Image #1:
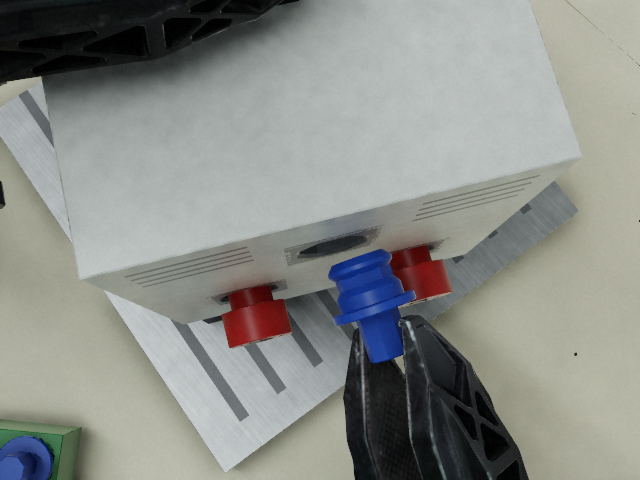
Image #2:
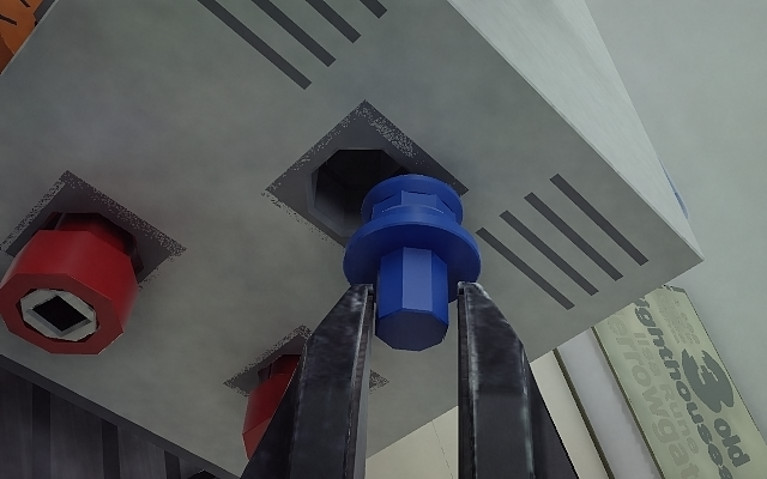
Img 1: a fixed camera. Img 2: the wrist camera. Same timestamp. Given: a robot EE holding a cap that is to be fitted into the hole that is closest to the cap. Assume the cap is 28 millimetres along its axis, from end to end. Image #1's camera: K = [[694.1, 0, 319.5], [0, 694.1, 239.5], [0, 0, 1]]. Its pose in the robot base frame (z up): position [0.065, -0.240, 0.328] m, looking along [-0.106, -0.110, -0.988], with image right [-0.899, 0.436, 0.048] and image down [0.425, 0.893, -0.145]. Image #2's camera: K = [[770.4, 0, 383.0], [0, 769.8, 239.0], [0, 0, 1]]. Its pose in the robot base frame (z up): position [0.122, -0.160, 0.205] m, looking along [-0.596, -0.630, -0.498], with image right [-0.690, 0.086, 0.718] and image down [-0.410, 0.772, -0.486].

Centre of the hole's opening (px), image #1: [331, 246]
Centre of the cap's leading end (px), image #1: [356, 257]
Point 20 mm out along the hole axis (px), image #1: [349, 315]
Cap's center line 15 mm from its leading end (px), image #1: [375, 310]
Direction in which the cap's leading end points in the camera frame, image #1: [-0.33, -0.94, 0.07]
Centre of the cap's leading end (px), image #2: [412, 203]
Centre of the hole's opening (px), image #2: [361, 192]
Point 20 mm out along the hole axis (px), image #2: [357, 263]
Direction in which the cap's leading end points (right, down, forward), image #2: [0.03, -0.74, 0.67]
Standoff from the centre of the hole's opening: 6 mm
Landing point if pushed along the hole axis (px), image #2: [411, 183]
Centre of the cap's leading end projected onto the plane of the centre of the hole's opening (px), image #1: [351, 236]

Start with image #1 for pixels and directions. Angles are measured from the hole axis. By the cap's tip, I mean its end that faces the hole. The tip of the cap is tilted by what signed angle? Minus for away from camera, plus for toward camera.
+7°

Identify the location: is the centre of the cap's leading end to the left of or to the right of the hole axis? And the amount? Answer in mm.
6 mm right

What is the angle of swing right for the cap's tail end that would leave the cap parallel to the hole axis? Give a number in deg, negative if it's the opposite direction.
-5

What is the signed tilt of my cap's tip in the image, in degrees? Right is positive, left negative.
-5°

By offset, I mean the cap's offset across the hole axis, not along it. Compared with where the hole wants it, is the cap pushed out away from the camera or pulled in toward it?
Pulled in

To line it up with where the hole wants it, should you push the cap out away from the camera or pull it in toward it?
Push out
